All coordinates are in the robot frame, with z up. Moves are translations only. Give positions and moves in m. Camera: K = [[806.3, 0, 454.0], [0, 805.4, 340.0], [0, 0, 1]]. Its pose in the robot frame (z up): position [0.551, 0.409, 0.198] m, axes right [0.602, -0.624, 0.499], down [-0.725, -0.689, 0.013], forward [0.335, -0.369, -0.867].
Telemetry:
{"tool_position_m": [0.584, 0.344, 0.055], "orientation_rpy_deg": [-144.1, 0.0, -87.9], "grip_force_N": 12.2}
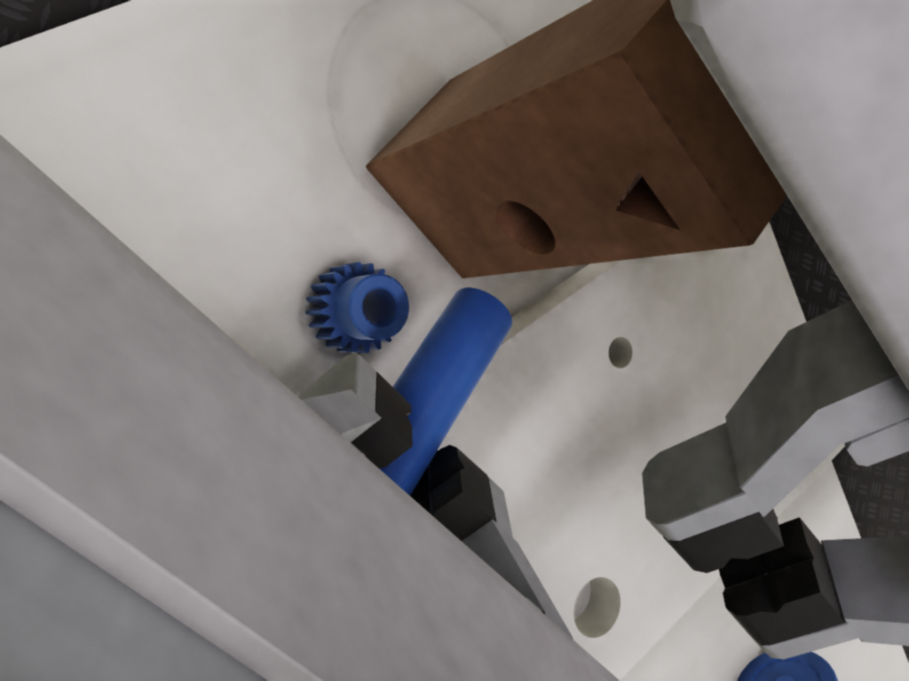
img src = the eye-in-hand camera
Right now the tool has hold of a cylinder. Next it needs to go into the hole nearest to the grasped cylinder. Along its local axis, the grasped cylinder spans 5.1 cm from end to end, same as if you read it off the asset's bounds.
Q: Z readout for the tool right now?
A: 0.055 m
